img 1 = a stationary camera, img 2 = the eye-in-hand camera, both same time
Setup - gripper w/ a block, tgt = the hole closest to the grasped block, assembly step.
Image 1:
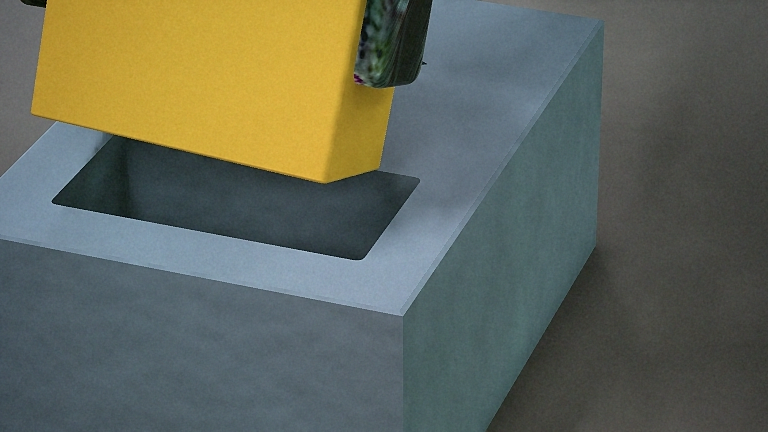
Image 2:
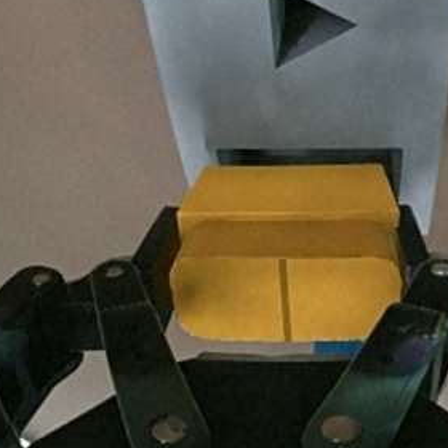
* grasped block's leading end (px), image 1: (206, 142)
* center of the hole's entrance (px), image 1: (237, 190)
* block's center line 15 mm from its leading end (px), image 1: (219, 66)
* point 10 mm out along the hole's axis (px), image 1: (235, 145)
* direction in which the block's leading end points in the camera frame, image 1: [-0.17, 0.97, 0.17]
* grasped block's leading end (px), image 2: (293, 207)
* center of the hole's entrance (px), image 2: (310, 183)
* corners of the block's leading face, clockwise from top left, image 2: (202, 165), (382, 163), (380, 243), (211, 245)
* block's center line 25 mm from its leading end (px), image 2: (290, 241)
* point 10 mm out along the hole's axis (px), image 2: (309, 204)
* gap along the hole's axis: 10.4 mm
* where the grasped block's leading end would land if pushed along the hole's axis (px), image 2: (295, 186)
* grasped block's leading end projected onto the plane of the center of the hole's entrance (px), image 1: (208, 188)

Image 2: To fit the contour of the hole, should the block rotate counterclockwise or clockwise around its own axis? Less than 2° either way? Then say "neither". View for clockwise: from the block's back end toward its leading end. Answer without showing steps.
neither

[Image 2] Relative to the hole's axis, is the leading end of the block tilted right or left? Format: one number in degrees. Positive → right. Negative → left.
0

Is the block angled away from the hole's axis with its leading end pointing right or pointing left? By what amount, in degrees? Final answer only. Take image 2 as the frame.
0°

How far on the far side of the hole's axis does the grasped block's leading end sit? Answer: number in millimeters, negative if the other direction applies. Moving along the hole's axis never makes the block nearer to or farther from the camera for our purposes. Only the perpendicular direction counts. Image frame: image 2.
1.8

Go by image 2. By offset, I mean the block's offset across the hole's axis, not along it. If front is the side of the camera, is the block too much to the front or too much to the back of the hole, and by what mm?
Too much to the back, 1.8 mm.

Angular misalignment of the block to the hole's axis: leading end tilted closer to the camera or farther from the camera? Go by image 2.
farther

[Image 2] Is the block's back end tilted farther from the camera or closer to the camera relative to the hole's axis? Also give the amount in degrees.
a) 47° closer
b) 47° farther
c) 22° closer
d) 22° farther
c
